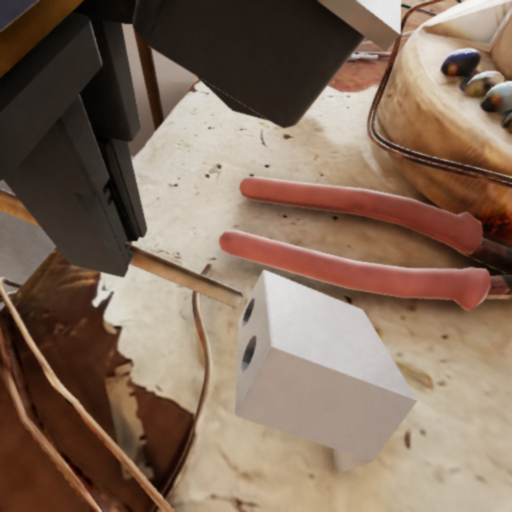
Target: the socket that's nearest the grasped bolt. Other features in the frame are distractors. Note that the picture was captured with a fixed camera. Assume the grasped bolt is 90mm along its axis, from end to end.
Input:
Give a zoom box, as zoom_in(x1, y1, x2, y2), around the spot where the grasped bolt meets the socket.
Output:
zoom_in(130, 220, 300, 390)
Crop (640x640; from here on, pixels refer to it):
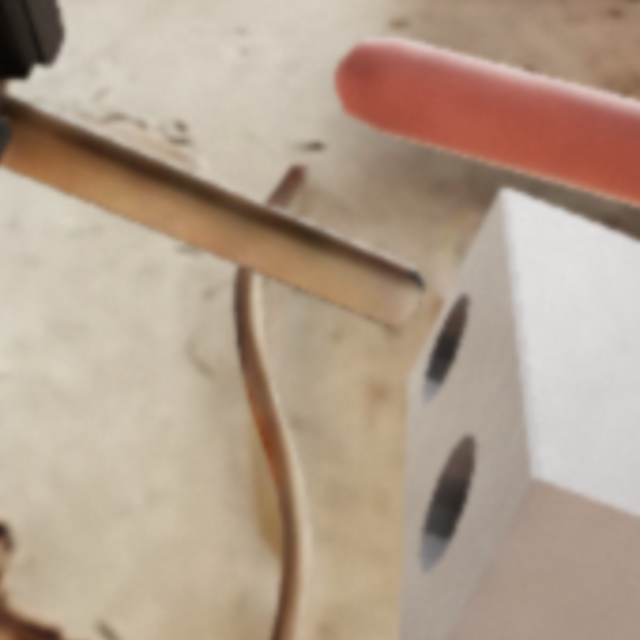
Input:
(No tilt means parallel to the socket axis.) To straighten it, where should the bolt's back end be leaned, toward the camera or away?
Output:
It should be leaned away from the camera.
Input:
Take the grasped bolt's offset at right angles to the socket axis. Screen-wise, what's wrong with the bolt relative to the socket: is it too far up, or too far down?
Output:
It's too far up on the screen.
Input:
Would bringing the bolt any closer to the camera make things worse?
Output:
Yes
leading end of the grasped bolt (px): [414, 303]
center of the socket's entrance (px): [445, 348]
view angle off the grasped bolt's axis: 75°
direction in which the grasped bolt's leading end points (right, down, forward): [0.88, 0.41, 0.25]
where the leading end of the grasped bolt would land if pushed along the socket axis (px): [471, 325]
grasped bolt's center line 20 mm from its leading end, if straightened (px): [195, 218]
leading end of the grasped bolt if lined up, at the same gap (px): [391, 327]
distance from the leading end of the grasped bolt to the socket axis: 7 mm
